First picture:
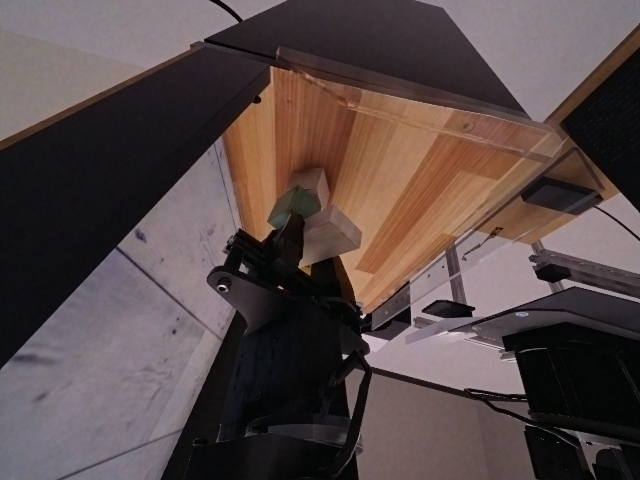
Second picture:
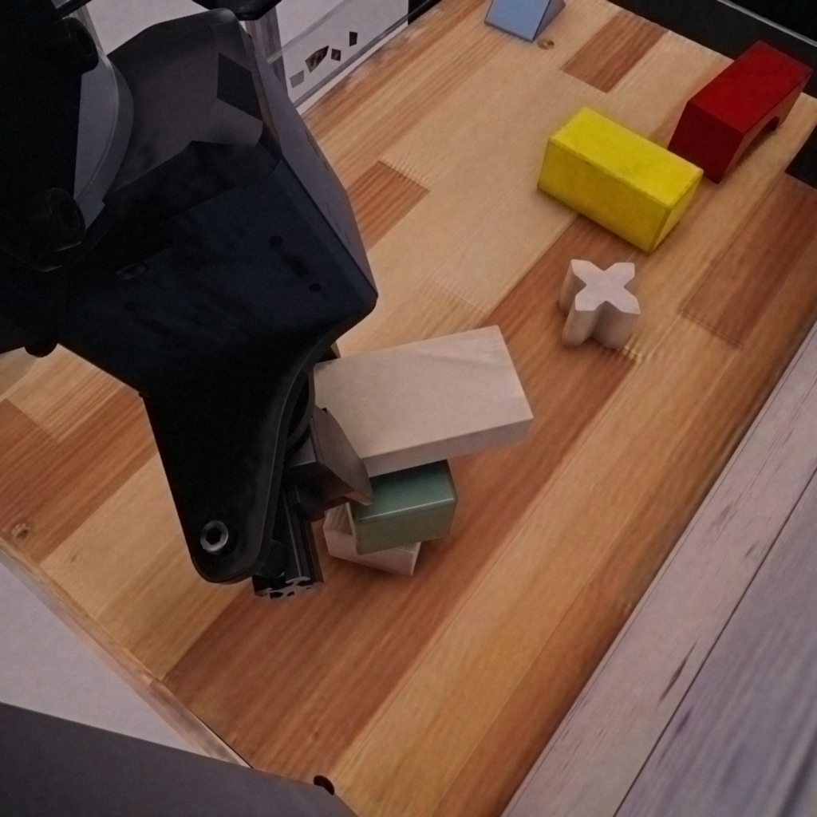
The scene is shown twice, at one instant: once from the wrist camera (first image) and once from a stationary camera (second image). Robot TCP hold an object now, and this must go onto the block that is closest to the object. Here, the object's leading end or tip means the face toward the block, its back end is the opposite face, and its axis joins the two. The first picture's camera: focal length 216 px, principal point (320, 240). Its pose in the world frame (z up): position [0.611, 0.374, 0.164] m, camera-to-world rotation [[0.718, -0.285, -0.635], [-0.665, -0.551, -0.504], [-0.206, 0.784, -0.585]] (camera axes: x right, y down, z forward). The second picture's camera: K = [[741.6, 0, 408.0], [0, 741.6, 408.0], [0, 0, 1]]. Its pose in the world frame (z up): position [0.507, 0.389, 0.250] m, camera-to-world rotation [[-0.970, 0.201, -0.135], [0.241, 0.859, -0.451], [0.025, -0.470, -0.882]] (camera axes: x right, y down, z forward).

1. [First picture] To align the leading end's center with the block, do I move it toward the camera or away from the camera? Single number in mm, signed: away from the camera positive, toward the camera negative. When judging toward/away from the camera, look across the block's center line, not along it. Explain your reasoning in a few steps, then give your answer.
The first picture: leading end at (302, 239), block at (290, 226)
The second picture: leading end at (352, 429), block at (395, 465)
Let g be the gap along the axis, d the offset away from the first picture's camera, and s the offset to the right in the first picture
s ≈ 12.5 mm
In the first picture it looks 5.7 mm out along the axis: 0.8 g + 0.6 d - 0.03 s = 5.7
In the second picture it looks -12.0 mm across the axis (right is positive): 0.71 d - 0.71 s = -12.0
Solving: g = 10.9 mm, d = -4.4 mm
Answer: 4.4

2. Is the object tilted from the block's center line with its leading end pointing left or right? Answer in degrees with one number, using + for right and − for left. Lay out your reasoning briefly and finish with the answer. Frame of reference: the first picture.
Leading end at (302, 239)
10 mm back along its center line: (299, 249)
If it were straight, that would be at (299, 249)
The difference has a component of 0.2 px left
At about 1.36 px/mm, that's 0.2 / 1.36 = 0.1 mm
Its back end leans asin(0.1 / 10) = 1° that way, so its leading end points right
Answer: 1

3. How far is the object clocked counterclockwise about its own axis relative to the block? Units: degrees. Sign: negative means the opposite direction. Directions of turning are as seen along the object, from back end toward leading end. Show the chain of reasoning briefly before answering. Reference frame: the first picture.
Across its leading end, its midline runs from (288, 228) to (315, 249)
Matched to the block, that would run from (288, 227) to (315, 249)
So it's rolled about 1° counterclockwise
Answer: 1
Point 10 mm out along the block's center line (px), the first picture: (286, 236)
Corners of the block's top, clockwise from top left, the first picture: (265, 222), (288, 208), (315, 231), (291, 241)
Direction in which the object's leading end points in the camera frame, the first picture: [0.22, -0.78, 0.59]
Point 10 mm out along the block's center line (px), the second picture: (395, 451)
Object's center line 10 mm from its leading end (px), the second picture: (350, 413)
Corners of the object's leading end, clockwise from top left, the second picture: (178, 418), (492, 350), (525, 440), (192, 520)
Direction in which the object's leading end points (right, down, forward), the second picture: [-0.03, 0.46, 0.89]
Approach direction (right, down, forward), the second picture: [-0.02, 0.47, 0.88]
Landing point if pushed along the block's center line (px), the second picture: (353, 446)
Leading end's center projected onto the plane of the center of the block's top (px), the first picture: (306, 228)

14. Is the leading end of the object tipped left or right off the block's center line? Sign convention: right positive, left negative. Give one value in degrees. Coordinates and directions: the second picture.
0

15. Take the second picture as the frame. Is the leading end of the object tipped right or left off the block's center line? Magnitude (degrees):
0 degrees
